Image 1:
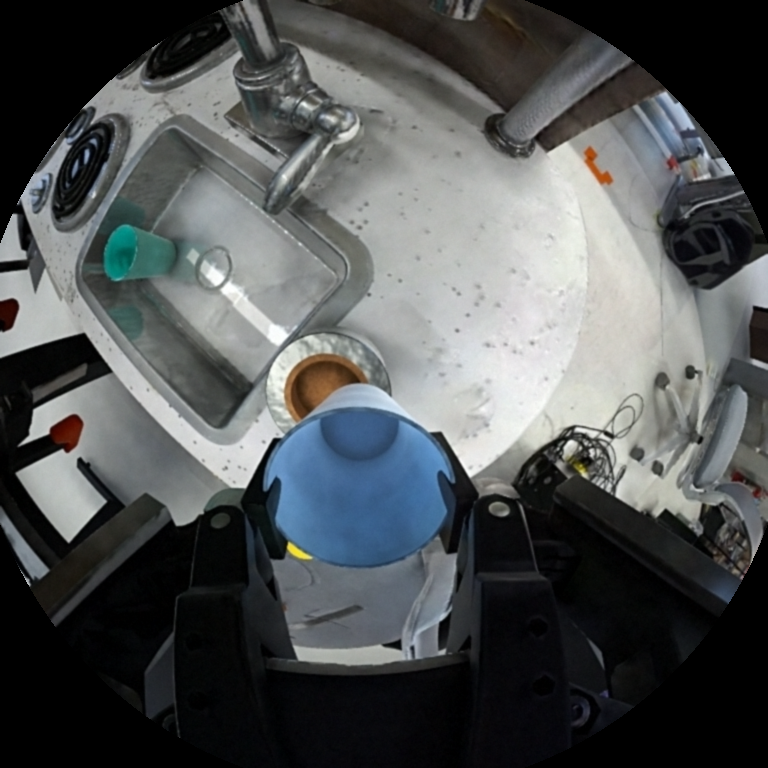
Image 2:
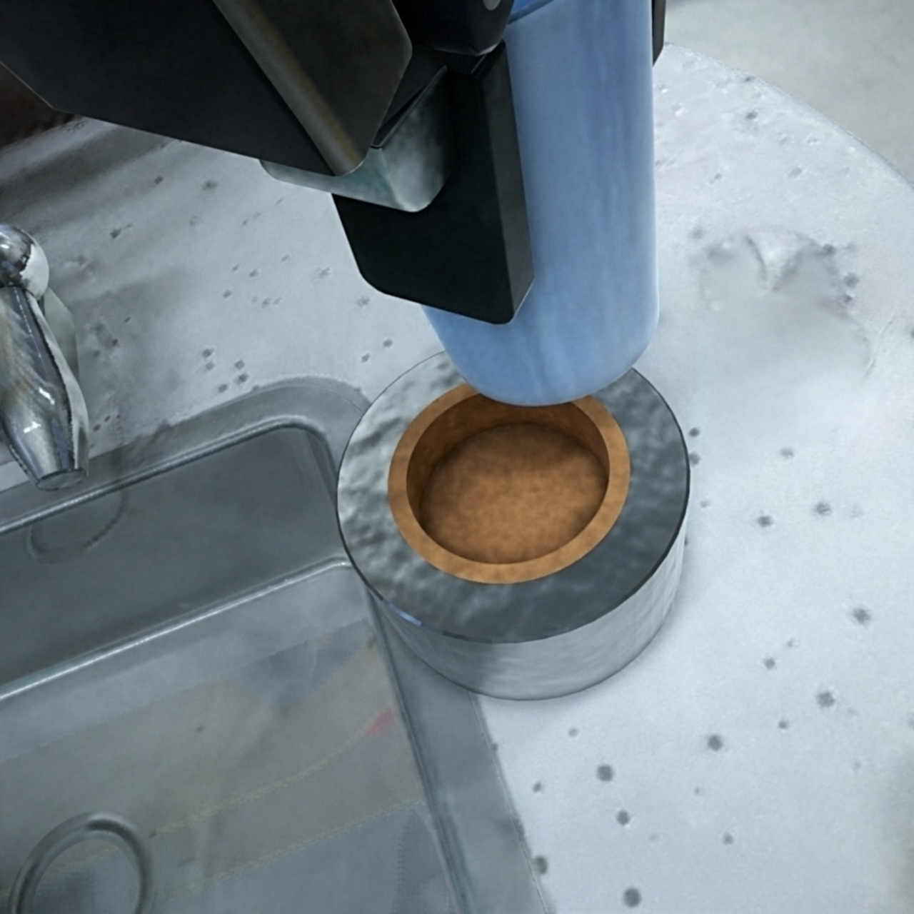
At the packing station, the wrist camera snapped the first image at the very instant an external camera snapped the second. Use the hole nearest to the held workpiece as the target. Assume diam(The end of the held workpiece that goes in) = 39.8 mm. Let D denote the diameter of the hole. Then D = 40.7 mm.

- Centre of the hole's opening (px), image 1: (326, 397)
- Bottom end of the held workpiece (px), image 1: (359, 423)
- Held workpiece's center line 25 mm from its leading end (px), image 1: (359, 442)
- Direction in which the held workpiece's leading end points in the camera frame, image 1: [-0.08, -0.16, 0.98]
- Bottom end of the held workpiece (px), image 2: (552, 326)
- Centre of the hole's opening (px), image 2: (505, 470)
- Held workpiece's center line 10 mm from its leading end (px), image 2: (540, 286)
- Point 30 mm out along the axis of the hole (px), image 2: (482, 379)
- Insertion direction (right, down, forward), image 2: [0.18, 0.52, 0.83]
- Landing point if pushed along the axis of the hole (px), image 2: (562, 406)
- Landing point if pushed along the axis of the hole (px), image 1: (360, 404)

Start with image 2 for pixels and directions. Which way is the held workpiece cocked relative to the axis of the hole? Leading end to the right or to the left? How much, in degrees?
6 deg right

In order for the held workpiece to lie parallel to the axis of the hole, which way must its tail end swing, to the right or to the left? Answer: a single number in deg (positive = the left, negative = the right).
-6

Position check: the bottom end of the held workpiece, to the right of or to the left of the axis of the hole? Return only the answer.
Right

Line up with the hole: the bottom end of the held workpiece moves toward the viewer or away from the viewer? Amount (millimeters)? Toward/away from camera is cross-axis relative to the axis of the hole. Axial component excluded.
12.7 mm toward

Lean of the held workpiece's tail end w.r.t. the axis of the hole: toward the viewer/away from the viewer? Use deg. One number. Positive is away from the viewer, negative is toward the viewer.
+5

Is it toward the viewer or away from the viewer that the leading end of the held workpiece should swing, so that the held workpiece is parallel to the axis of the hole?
Away
